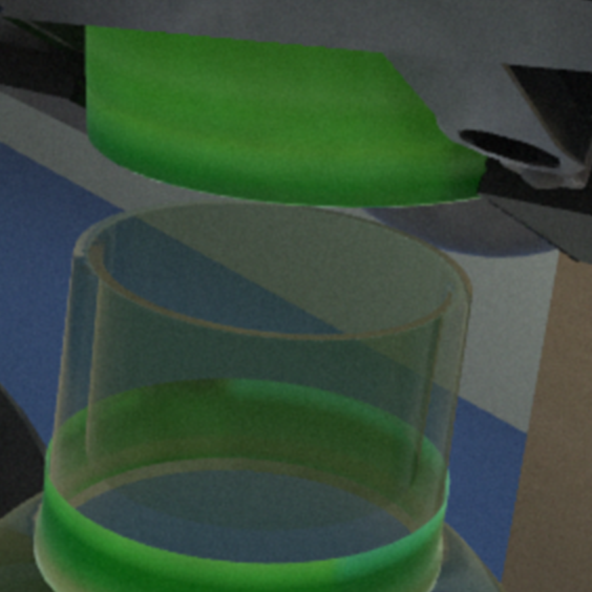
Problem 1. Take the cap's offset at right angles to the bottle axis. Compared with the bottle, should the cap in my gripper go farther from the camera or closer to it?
It should go closer to the camera.

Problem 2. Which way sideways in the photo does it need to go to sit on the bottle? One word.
left

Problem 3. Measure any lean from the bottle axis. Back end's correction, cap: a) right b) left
a
